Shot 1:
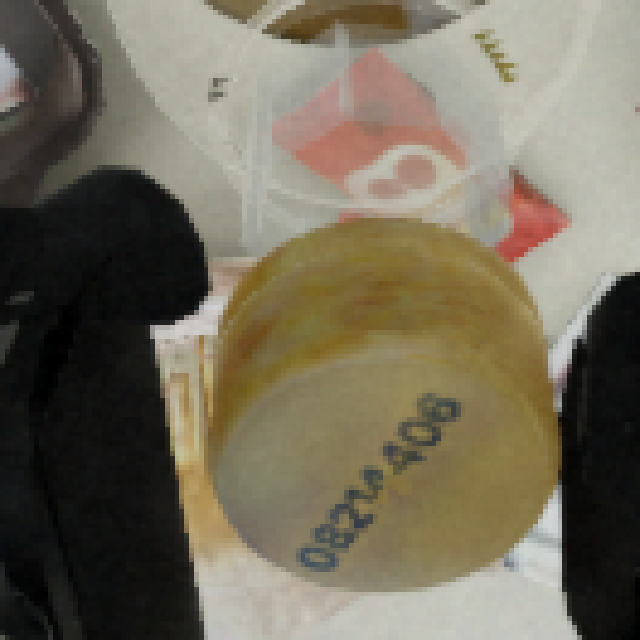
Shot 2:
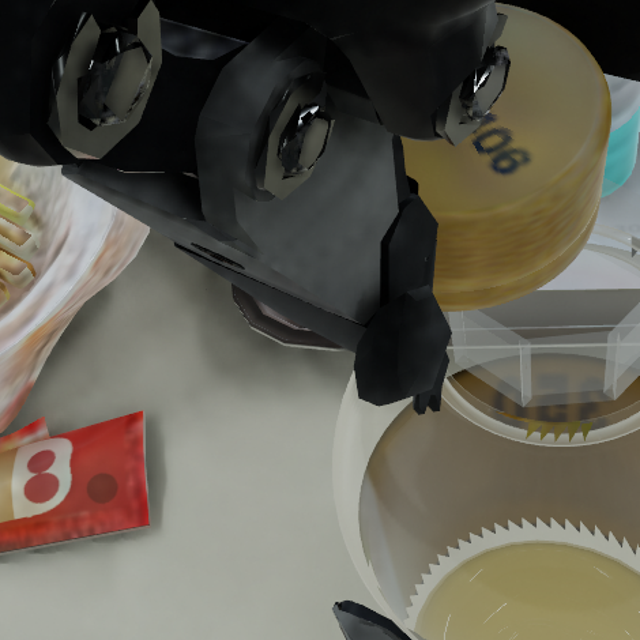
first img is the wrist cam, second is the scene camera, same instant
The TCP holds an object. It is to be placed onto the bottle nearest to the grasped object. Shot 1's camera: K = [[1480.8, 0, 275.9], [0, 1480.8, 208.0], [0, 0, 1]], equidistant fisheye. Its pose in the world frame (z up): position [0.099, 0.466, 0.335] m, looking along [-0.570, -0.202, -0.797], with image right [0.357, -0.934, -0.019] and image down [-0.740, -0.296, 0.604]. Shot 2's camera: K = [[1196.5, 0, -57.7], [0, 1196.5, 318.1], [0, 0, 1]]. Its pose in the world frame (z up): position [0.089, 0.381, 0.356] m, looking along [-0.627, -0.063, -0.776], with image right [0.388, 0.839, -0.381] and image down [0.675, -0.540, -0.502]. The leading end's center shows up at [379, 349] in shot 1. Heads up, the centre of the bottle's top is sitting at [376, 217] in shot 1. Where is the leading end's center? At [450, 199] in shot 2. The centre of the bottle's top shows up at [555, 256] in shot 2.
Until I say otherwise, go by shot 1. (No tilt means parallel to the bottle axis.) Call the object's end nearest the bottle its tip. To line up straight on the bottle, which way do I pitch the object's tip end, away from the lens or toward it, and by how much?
Toward the lens, 3°
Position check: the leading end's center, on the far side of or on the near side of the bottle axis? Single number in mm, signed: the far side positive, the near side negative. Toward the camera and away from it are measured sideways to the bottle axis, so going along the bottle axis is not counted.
12
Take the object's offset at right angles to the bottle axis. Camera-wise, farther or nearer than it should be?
Farther
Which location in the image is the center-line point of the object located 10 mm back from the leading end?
[383, 425]
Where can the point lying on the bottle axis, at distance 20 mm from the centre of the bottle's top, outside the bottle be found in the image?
[385, 379]
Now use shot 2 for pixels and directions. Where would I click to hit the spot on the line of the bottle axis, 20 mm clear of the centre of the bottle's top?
[558, 142]
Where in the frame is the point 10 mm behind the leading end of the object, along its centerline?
[450, 145]
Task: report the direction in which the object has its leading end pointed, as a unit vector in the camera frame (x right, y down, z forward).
[0.34, 0.48, 0.81]
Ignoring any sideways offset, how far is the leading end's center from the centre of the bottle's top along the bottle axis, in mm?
4 mm
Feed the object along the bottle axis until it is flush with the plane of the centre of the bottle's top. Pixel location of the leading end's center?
[452, 219]
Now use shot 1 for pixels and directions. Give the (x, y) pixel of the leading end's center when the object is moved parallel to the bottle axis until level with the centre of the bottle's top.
[378, 319]
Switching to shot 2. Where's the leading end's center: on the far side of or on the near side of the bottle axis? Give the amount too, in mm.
6 mm to the far side
